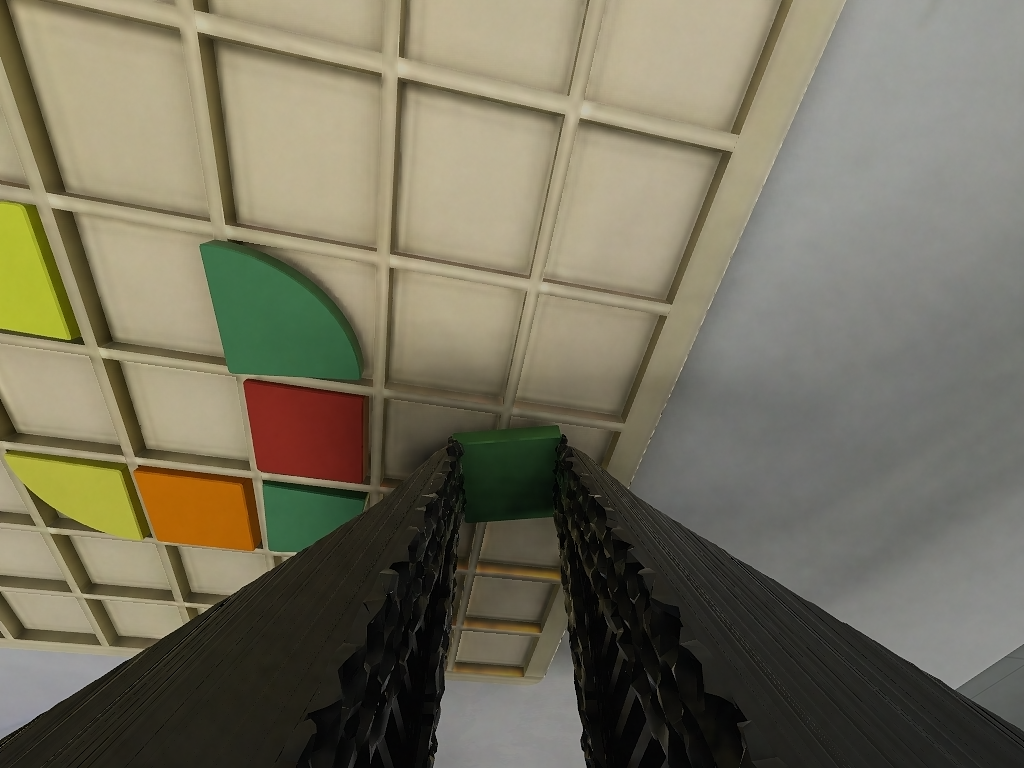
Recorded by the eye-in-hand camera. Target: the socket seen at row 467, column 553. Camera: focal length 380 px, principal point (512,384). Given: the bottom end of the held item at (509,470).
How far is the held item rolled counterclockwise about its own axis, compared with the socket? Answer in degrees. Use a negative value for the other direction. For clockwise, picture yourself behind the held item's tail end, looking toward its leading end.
15

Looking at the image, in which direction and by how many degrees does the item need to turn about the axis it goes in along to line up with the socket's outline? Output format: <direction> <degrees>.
clockwise 15

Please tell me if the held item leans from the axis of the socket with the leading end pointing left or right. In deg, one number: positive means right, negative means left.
0

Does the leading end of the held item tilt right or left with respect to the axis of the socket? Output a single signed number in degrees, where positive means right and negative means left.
0

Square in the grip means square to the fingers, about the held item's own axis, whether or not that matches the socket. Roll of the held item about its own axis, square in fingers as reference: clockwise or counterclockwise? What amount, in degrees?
6° counterclockwise

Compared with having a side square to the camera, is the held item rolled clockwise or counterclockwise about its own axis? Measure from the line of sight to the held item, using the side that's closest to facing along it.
counterclockwise

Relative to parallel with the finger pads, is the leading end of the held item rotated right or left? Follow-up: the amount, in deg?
0°

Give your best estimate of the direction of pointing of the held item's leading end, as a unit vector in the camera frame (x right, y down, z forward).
[-0.02, -0.47, 0.88]

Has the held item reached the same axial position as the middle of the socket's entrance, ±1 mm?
yes

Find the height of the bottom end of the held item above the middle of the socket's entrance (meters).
0.0005

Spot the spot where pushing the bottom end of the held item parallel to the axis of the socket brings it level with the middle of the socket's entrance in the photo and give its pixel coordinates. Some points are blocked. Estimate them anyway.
(509,468)

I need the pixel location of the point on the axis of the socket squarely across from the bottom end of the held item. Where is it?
(553,468)
